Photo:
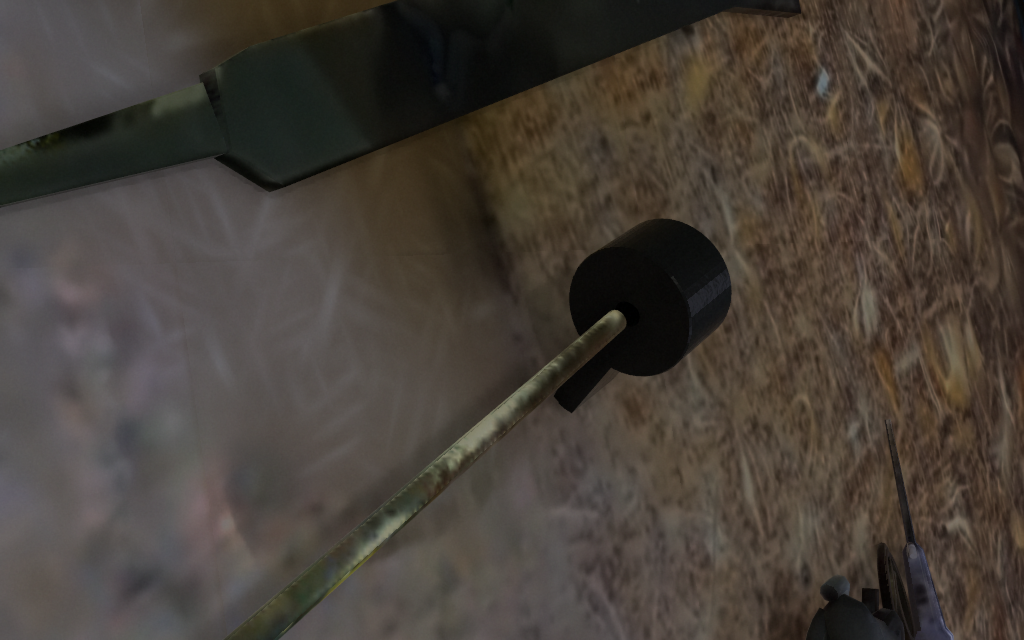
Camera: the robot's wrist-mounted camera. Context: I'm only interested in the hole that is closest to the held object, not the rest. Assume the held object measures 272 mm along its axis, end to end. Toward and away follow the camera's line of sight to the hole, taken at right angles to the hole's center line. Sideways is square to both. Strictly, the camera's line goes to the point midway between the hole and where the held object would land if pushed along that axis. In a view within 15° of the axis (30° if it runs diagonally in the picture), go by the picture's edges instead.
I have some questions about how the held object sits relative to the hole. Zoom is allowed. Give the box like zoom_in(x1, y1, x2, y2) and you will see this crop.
zoom_in(540, 250, 690, 400)
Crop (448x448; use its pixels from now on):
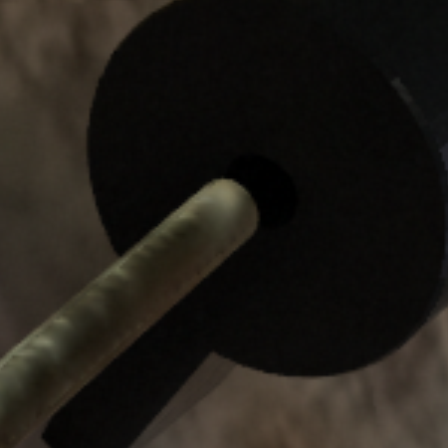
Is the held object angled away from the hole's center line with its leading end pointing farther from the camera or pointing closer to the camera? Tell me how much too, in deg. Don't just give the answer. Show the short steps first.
If it were straight, the held object would be seen about 38° from end-on
It's seen about 42° from end-on
Its rear end leans 42 - 38 = 4° farther from the camera, so its leading end points closer to the camera
=> 4° closer
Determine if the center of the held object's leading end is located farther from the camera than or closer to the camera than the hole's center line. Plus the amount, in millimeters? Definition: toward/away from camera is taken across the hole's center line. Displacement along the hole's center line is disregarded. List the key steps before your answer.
Leading end at (230, 209), hole at (260, 191)
Gap along the axis ≈ 6.1 mm
Pushed straight in, it lands at (273, 177)
Its miss has a component of 18.6 px closer to the camera
Scale that way ≈ 11.4 px/mm
Offset = 18.6 / 11.4 = 1.6 mm
=> 1.6 mm closer
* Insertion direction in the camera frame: [0.57, -0.37, 0.74]
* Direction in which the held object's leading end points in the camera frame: [0.60, -0.40, 0.69]
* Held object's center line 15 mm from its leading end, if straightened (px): (115, 296)
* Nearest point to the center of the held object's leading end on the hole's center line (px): (217, 223)
